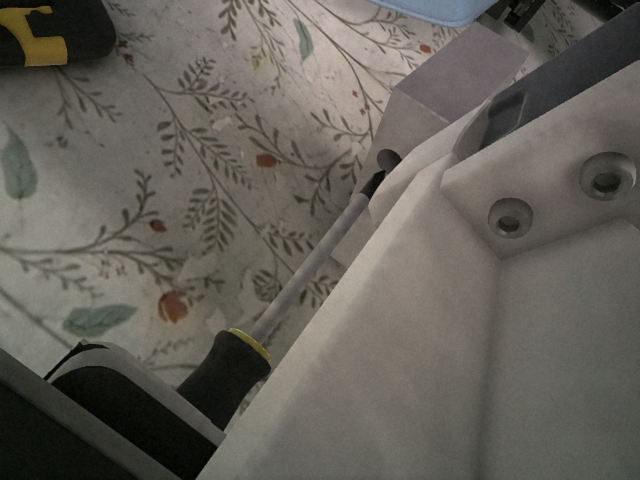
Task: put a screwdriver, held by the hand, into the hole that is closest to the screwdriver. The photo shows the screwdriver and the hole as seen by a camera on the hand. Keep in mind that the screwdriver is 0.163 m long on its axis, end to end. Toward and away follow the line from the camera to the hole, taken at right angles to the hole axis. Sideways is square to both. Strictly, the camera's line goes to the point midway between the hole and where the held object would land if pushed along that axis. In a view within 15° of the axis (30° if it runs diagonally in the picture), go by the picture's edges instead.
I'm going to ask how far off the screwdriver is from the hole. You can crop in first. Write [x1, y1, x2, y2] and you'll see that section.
[340, 120, 450, 230]
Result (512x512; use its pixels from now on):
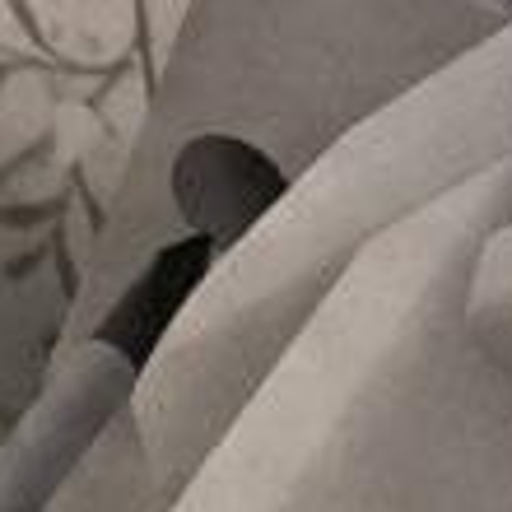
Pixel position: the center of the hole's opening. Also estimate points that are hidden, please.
(232, 197)
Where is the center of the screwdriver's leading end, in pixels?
(207, 237)
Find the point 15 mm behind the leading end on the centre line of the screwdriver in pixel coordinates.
(105, 369)
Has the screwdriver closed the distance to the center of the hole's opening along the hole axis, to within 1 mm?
yes
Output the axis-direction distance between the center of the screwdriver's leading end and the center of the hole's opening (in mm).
1
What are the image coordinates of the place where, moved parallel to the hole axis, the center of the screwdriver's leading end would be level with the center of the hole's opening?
(213, 231)
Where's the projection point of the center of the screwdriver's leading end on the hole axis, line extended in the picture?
(226, 203)
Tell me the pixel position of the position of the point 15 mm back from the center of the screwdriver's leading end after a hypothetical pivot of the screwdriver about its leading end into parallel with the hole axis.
(99, 341)
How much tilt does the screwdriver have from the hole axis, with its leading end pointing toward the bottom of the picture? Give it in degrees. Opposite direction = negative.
-7
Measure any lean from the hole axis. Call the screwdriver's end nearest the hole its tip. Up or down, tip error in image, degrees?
Up 7°
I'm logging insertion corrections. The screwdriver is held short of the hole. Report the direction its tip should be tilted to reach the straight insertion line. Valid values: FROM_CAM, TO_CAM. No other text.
FROM_CAM
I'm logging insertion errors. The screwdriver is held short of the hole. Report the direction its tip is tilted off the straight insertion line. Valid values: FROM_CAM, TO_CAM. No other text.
TO_CAM
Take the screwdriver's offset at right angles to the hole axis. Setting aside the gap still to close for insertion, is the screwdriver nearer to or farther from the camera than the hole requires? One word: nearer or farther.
farther
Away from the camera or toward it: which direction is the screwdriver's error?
Away from the camera.
